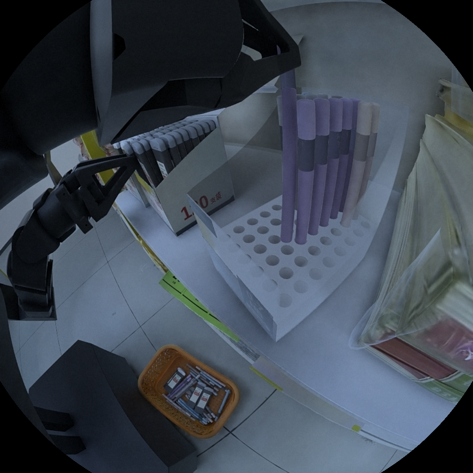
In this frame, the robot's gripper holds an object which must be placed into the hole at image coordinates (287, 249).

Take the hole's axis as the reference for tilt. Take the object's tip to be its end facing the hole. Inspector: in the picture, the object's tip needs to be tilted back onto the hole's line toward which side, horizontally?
Right
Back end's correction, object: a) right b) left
b
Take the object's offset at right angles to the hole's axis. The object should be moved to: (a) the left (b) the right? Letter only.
b
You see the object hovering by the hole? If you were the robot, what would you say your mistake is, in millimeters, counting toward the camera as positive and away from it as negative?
-5.6 mm
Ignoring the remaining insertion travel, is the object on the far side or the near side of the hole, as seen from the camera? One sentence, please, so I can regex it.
It is on the far side.
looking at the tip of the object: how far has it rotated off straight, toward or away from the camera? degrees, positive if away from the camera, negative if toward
-15°
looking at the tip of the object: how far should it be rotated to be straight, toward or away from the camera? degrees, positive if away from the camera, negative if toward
+15°
